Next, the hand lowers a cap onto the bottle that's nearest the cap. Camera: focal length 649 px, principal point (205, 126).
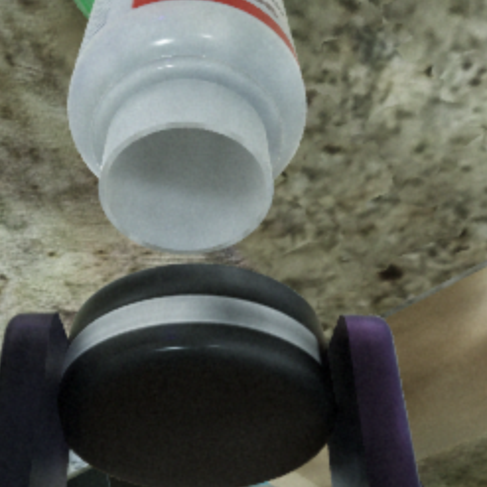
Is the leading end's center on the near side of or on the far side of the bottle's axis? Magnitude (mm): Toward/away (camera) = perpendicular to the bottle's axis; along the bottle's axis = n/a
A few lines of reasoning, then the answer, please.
Leading end at (197, 343), bottle at (186, 193)
Gap along the axis ≈ 24.7 mm
Pushed straight on, it lands at (196, 232)
Its miss has a component of 39.3 px to the far side
Scale that way ≈ 3.99 px/mm
Offset = 39.3 / 3.99 = 9.8 mm
=> 9.8 mm to the far side

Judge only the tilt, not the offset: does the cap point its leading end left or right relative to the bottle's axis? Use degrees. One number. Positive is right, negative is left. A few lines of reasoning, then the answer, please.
Leading end at (197, 343)
10 mm back along its center line: (196, 403)
If it were straight, that would be at (197, 402)
The difference has a component of 1.1 px left
At about 6.85 px/mm, that's 1.1 / 6.85 = 0.2 mm
Its back end leans asin(0.2 / 10) = 1° that way, so its leading end points right
=> 1

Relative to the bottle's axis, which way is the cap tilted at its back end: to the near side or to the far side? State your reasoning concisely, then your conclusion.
Leading end at (197, 343)
10 mm back along its center line: (196, 403)
If it were straight, that would be at (197, 402)
The difference has a component of 1.7 px to the far side
At about 3.91 px/mm, that's 1.7 / 3.91 = 0.4 mm
Its back end leans asin(0.4 / 10) = 2° that way, so its leading end points to the near side
=> Far side

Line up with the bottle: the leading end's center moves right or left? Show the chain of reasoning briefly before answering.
Leading end at (197, 343), bottle at (186, 193)
Gap along the axis ≈ 24.7 mm
Pushed straight on, it lands at (196, 232)
Its miss has a component of 10.2 px right
Scale that way ≈ 5.4 px/mm
Offset = 10.2 / 5.4 = 1.9 mm
=> Left
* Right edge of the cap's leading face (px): (322, 345)
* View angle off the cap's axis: 56°
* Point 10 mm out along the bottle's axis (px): (185, 232)
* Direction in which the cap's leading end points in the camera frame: [0.00, -0.61, 0.79]
